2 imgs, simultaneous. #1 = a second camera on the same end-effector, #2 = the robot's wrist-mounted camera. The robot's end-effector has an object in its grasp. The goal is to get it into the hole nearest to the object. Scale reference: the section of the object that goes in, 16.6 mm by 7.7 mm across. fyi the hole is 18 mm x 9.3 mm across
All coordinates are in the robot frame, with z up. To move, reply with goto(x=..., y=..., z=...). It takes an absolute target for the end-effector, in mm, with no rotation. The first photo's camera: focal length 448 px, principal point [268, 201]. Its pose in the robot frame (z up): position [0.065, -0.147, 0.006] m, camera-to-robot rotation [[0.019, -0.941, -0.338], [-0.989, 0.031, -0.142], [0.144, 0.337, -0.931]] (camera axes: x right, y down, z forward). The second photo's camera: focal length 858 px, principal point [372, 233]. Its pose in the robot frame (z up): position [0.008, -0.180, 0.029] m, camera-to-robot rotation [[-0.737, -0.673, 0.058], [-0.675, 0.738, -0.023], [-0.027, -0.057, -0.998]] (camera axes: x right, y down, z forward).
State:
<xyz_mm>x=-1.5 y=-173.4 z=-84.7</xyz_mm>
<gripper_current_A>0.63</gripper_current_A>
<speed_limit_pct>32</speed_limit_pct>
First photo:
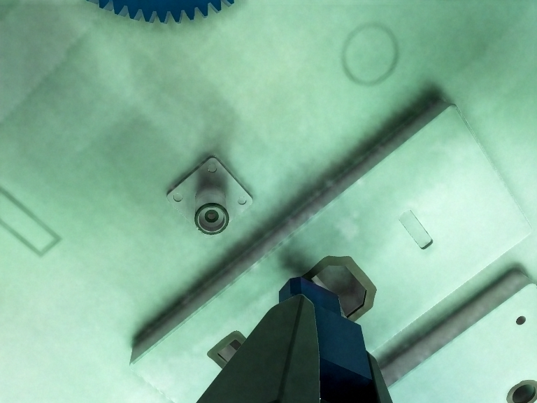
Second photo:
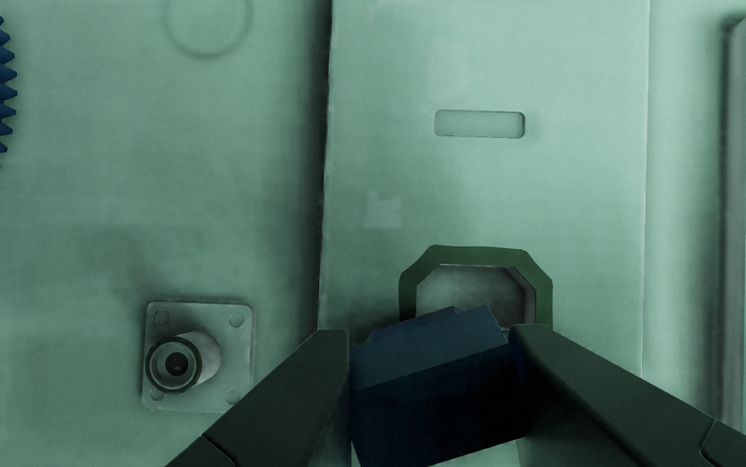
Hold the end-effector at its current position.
goto(x=-1.5, y=-173.4, z=-84.7)
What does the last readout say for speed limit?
32%
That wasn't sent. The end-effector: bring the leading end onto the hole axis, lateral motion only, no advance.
goto(x=-3.8, y=-184.4, z=-84.7)
